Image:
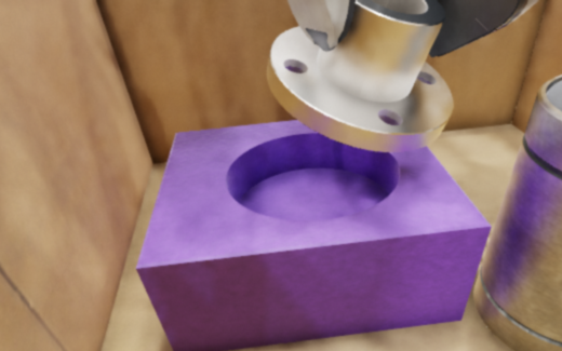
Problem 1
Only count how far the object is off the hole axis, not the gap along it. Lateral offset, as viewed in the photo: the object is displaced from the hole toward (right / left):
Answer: Right
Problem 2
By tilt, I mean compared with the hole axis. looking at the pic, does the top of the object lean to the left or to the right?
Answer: right
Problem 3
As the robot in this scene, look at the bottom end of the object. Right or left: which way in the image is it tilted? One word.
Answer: left
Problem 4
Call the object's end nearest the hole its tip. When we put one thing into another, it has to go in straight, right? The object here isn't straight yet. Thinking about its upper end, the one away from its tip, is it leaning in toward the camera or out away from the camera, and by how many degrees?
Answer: In toward the camera, 11.3 degrees.
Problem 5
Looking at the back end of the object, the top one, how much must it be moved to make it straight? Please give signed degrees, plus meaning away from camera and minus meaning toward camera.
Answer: +11.3°
